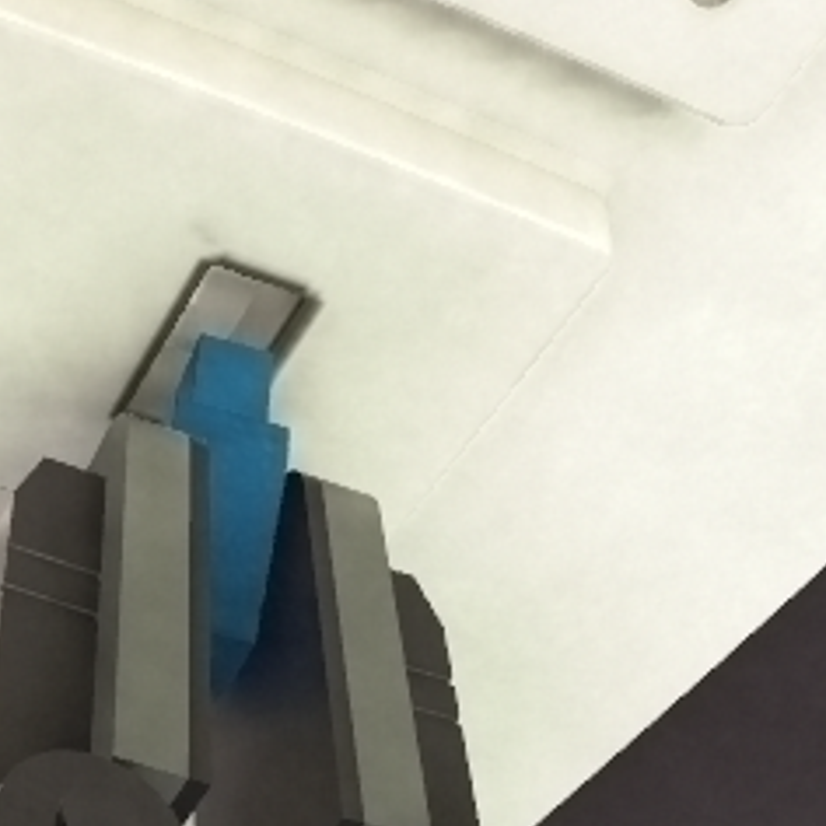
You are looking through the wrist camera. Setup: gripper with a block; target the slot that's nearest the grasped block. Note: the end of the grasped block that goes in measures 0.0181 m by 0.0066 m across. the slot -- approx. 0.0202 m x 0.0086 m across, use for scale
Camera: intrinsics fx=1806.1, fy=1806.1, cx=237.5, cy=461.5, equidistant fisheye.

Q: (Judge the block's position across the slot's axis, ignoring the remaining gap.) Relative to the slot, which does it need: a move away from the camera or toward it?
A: toward
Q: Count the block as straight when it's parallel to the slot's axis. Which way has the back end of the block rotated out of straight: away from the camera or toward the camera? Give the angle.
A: Away from the camera, 3°
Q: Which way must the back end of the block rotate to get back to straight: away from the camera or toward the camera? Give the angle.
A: Toward the camera, 3°
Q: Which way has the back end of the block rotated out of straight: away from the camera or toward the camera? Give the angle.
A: Away from the camera, 3°
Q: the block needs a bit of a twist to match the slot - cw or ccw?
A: cw
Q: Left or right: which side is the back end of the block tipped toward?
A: Left
